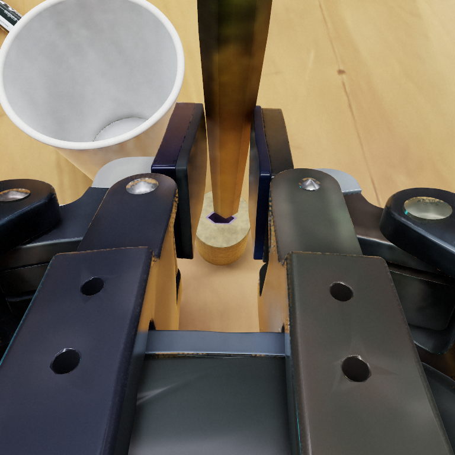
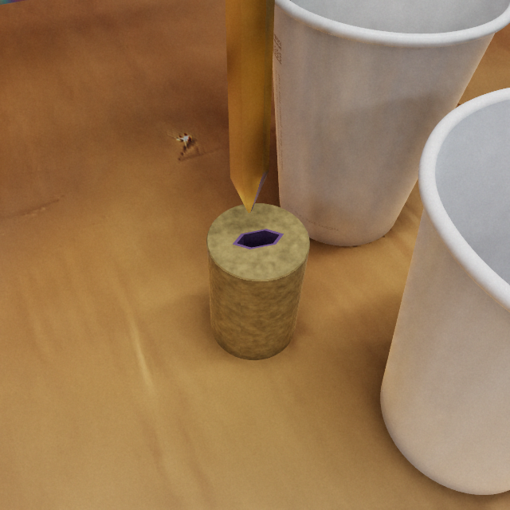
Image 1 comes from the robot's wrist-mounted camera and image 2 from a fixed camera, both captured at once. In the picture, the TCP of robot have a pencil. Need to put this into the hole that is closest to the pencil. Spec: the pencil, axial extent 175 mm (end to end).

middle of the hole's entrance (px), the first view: [221, 217]
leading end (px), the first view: [225, 218]
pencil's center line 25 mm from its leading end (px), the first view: [226, 207]
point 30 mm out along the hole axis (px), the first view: [221, 200]
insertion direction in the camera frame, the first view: [-0.02, 0.28, 0.96]
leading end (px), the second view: [249, 212]
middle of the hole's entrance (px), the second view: [258, 238]
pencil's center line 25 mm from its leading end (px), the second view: [249, 147]
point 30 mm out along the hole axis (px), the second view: [262, 171]
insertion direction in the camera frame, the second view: [-0.04, 0.64, 0.77]
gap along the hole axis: 10.1 mm
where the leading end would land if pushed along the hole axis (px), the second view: [248, 233]
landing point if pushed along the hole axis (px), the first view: [225, 223]
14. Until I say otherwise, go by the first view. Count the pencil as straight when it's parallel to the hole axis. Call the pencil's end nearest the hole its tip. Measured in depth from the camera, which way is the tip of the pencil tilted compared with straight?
Away from the camera
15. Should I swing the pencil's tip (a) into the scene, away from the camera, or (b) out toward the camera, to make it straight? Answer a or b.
b
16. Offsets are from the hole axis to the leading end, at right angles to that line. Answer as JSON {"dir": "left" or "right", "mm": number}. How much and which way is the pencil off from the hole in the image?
{"dir": "right", "mm": 2.5}
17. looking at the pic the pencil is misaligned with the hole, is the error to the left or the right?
to the right
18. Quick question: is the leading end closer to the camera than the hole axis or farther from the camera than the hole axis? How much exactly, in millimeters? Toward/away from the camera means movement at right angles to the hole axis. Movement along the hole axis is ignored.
3.2 mm closer
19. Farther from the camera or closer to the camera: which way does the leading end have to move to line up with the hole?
farther
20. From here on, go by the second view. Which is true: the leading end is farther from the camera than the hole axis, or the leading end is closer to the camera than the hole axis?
farther
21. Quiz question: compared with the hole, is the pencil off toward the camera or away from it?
Away from it
